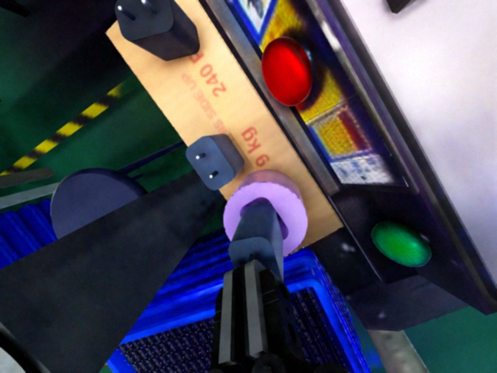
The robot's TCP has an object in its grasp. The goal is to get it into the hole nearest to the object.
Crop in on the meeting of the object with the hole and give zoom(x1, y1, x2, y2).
zoom(200, 180, 310, 290)
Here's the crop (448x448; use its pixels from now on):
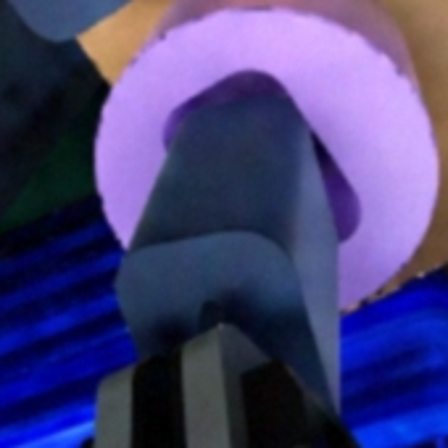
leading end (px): (258, 189)
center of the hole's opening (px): (261, 174)
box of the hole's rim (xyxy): [162, 70, 362, 272]
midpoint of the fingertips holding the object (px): (211, 437)
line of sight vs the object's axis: 28°
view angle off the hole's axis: 25°
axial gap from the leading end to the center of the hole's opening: 1 mm
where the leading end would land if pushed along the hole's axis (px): (258, 187)

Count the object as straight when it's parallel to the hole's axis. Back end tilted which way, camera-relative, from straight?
Away from the camera.

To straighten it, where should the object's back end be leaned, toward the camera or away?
It should be leaned toward the camera.

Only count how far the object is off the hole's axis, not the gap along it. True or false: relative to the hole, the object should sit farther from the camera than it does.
False

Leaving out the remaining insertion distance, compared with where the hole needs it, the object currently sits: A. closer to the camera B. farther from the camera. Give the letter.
B

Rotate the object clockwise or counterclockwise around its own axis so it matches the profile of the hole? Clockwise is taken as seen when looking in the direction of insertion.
counterclockwise

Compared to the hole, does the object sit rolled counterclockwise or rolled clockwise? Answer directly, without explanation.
clockwise
